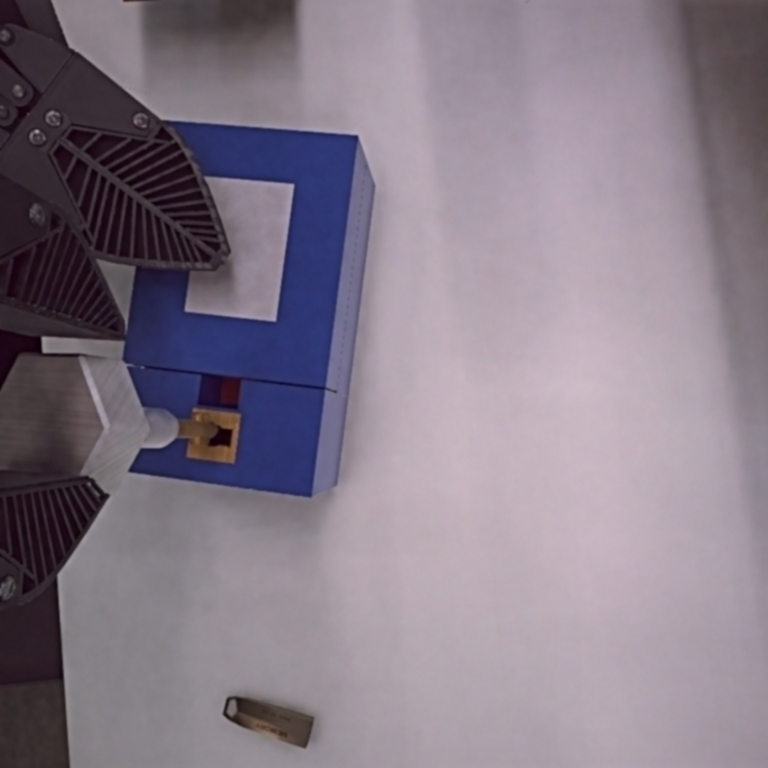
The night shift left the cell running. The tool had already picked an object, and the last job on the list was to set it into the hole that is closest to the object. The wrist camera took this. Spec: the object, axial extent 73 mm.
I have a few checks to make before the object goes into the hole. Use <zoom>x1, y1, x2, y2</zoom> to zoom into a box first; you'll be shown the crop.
<zoom>110, 370, 280, 540</zoom>
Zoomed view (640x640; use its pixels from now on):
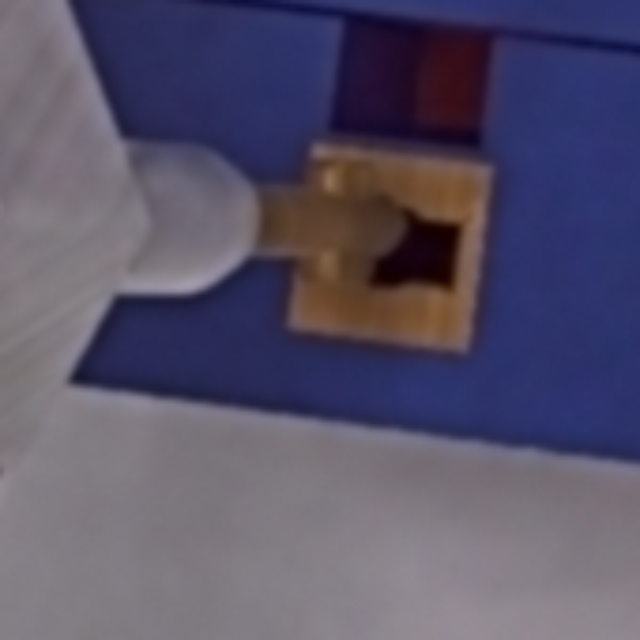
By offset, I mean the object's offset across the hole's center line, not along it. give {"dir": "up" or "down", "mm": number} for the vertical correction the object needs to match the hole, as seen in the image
{"dir": "down", "mm": 2.1}
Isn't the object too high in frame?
Yes
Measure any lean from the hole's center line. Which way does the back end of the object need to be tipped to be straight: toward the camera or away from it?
The back end needs to be tipped toward the camera.
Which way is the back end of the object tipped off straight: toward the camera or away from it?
The back end is tipped away from the camera.
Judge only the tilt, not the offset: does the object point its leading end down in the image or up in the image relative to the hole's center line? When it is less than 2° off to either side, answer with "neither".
neither
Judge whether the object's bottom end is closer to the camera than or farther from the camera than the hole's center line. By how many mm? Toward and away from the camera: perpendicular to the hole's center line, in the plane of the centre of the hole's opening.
closer, 3.0 mm
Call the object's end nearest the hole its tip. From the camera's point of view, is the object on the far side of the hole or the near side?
The near side
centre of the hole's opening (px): [388, 247]
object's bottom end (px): [393, 223]
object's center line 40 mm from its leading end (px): [91, 215]
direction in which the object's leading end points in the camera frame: [0.36, 0.08, 0.93]
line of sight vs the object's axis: 35°
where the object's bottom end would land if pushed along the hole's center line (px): [420, 224]
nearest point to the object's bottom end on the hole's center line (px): [361, 247]
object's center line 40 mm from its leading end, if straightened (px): [212, 223]
